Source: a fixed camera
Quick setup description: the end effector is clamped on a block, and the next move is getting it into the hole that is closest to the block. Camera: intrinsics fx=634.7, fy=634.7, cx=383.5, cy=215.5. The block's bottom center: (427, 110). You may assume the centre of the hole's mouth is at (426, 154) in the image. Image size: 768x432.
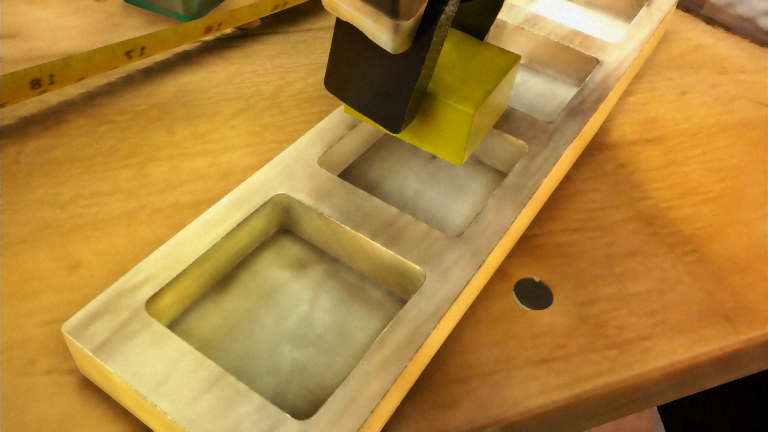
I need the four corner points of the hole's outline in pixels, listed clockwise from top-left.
(311, 163), (402, 85), (532, 146), (456, 241)

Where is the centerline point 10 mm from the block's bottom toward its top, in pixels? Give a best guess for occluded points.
(434, 77)

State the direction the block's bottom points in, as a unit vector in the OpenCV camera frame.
[-0.12, 0.67, 0.73]

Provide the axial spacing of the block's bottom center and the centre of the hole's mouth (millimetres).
2.8

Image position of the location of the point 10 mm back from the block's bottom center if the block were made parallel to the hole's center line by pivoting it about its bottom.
(433, 76)

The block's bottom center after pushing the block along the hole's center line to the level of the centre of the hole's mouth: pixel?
(425, 119)

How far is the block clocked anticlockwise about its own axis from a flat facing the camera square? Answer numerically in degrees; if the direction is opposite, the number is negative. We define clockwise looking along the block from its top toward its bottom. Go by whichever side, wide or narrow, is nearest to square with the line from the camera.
-20

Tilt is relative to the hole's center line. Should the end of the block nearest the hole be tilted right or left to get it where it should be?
right

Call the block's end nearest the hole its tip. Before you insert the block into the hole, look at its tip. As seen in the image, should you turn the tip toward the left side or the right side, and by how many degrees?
The right side, 2 degrees

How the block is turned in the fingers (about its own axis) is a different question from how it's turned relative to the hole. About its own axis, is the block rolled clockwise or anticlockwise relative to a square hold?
Anticlockwise

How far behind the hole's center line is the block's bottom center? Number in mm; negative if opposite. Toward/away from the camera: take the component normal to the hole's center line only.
13.1

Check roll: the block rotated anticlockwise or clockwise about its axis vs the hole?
Anticlockwise

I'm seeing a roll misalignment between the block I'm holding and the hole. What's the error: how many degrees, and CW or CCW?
3° CCW
